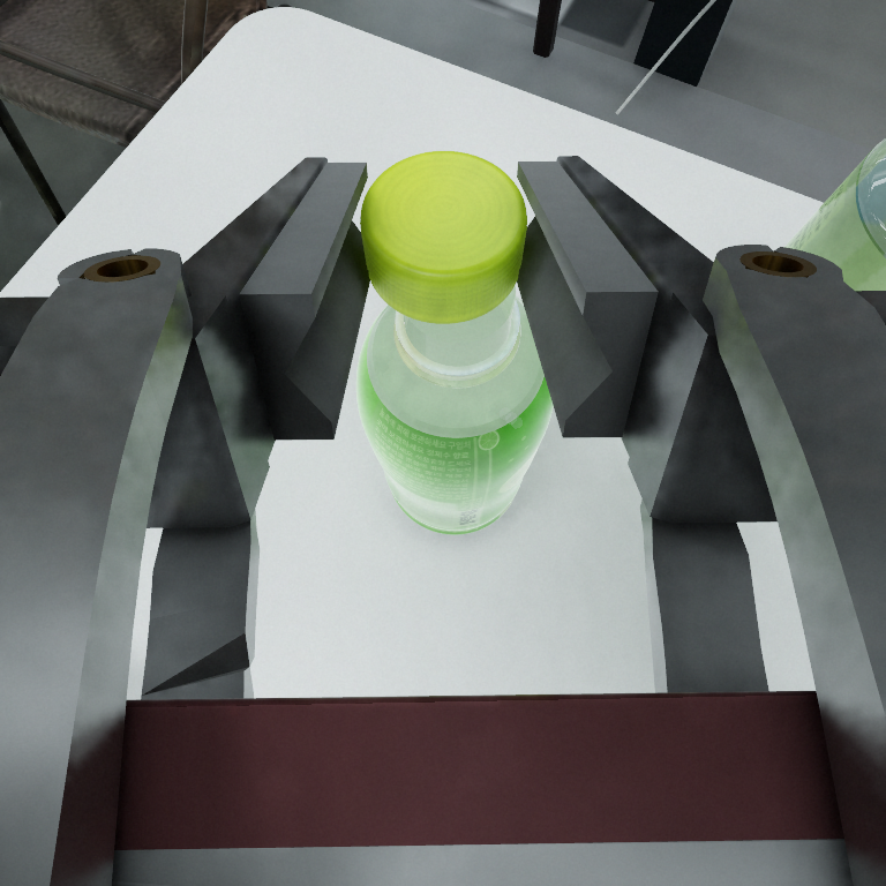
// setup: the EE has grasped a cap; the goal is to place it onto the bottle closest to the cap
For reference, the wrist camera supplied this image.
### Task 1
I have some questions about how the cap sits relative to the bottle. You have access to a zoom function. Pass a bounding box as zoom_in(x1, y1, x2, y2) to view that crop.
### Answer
zoom_in(290, 130, 560, 400)
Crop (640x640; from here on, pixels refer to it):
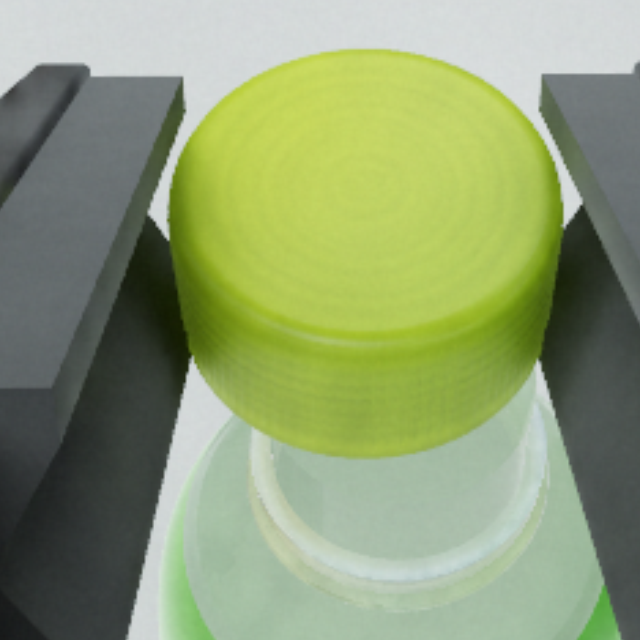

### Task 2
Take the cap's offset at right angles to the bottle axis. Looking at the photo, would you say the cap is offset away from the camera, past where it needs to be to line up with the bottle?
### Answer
No

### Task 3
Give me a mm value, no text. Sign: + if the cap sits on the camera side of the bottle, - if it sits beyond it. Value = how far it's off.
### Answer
1.7

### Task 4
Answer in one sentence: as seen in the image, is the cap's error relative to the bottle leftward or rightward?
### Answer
Its error is leftward.

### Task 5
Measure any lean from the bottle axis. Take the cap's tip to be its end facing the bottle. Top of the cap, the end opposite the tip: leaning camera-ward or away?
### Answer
Away

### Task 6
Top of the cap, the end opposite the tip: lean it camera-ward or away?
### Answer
Camera-ward

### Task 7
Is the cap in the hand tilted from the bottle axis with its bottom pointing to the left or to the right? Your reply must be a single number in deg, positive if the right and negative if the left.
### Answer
0
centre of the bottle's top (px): (399, 382)
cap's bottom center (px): (365, 303)
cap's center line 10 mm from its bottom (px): (365, 214)
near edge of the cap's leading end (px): (364, 460)
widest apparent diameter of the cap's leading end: 367 px
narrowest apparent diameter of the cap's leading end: 296 px
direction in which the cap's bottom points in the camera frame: [0.00, 0.36, 0.93]
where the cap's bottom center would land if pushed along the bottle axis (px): (367, 398)
